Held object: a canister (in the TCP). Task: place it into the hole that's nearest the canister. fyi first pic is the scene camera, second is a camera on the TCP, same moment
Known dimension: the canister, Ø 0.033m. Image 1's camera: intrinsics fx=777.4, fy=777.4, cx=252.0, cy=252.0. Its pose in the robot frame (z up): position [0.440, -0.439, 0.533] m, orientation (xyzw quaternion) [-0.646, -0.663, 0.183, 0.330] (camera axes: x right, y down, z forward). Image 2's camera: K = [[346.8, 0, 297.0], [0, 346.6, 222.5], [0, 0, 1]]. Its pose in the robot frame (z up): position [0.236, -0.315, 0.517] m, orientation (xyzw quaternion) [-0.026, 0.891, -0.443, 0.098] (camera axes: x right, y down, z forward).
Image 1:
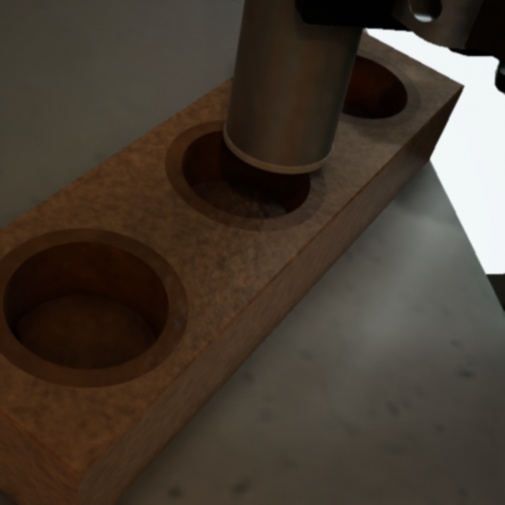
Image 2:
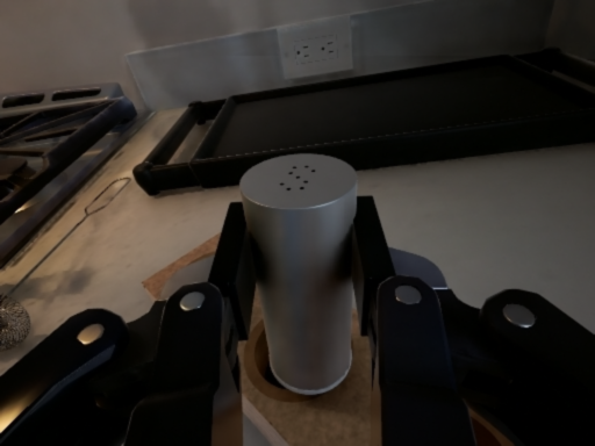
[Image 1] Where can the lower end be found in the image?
(277, 140)
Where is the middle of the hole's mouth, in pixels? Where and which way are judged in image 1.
(246, 172)
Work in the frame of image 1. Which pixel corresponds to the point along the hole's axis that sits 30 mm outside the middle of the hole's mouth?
(268, 88)
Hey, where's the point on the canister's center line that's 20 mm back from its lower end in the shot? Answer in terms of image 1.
(290, 81)
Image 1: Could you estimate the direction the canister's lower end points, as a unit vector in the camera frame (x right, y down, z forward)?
[-0.15, 0.73, 0.66]
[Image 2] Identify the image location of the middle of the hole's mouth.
(297, 346)
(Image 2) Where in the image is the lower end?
(310, 355)
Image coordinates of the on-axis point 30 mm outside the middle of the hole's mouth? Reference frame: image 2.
(285, 301)
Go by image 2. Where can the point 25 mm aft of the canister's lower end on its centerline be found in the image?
(307, 313)
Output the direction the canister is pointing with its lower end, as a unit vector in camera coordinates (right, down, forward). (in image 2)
[0.06, 0.82, 0.57]
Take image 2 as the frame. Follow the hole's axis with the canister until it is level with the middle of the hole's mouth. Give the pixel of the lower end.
(312, 364)
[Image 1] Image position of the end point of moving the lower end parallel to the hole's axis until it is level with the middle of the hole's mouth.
(272, 158)
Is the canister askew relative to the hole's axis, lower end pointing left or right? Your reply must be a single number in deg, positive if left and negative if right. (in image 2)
5
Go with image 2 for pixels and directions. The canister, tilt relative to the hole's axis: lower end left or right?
Left
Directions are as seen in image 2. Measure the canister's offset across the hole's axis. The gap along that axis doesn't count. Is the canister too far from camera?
No
